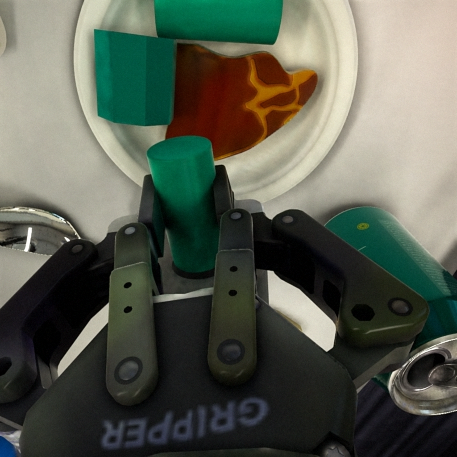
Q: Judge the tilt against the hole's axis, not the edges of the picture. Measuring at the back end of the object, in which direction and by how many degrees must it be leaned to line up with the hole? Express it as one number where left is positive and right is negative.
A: -1.9°
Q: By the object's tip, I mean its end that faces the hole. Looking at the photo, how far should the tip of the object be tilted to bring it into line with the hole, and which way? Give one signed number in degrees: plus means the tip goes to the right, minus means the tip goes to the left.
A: -1.9°
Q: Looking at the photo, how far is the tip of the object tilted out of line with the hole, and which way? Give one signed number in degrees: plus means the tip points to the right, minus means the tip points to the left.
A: 1.9°
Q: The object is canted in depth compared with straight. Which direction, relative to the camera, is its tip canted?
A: Away from the camera
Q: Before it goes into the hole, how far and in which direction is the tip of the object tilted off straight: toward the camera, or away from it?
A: 4.2° away from the camera
